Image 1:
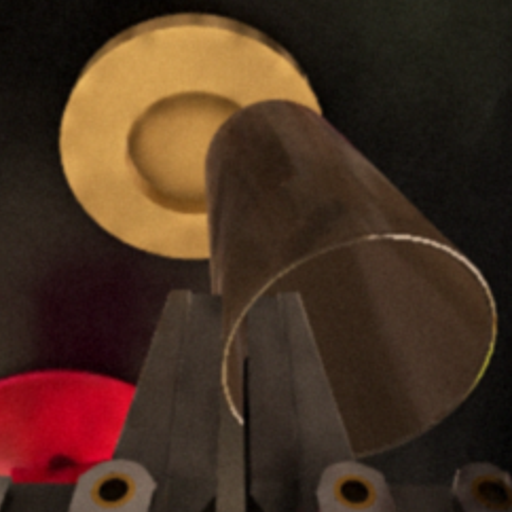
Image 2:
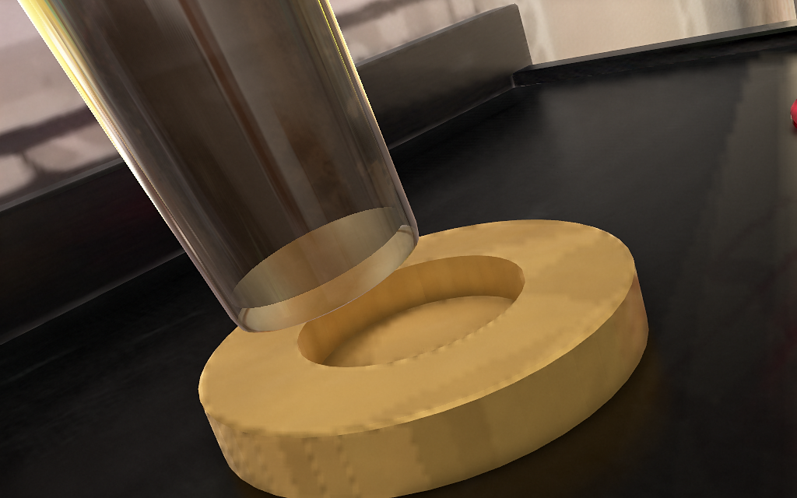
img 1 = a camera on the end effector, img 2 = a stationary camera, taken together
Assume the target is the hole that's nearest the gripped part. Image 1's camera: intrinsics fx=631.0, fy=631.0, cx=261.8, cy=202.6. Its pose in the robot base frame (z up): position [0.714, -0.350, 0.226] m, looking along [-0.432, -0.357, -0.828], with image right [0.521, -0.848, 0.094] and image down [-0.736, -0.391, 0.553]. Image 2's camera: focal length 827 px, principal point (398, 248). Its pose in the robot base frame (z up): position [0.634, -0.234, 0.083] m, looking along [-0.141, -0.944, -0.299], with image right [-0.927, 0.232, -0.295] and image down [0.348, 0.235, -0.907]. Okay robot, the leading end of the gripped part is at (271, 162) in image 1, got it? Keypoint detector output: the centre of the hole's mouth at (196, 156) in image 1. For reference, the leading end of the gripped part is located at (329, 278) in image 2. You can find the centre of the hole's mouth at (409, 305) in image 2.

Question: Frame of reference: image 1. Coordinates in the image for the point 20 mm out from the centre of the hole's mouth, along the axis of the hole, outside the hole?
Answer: (196, 184)

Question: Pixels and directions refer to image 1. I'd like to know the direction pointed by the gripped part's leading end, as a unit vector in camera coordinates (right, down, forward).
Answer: [-0.17, -0.45, 0.88]

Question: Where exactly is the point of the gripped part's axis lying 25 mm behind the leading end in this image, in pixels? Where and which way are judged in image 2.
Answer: (283, 191)

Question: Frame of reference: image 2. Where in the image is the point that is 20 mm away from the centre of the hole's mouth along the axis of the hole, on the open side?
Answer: (382, 225)

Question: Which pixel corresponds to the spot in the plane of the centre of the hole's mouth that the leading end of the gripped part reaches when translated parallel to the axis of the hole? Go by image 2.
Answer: (335, 295)

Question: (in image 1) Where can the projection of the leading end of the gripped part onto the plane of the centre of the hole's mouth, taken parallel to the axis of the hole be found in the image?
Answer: (270, 156)

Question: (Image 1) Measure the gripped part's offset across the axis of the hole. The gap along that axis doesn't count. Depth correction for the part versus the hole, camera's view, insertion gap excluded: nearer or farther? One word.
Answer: nearer

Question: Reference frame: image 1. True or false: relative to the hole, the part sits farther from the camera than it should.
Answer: True

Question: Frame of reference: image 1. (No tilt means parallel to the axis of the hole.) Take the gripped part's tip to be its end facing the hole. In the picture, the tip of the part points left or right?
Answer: left

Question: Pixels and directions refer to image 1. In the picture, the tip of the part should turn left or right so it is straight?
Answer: right

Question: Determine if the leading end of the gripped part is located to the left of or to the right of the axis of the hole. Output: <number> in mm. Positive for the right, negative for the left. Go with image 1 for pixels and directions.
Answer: 28.3

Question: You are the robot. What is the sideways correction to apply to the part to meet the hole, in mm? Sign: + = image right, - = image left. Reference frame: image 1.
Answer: -28.3 mm

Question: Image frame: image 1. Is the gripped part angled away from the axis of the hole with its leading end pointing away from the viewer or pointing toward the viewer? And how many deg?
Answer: 6° away

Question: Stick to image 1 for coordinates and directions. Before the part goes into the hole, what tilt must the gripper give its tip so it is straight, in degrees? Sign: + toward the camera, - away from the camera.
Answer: +6°

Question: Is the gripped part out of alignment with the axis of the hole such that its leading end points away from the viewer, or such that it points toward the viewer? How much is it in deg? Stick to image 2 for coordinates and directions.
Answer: 0°

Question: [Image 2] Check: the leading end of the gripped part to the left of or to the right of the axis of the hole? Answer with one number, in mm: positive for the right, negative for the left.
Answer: -16.0
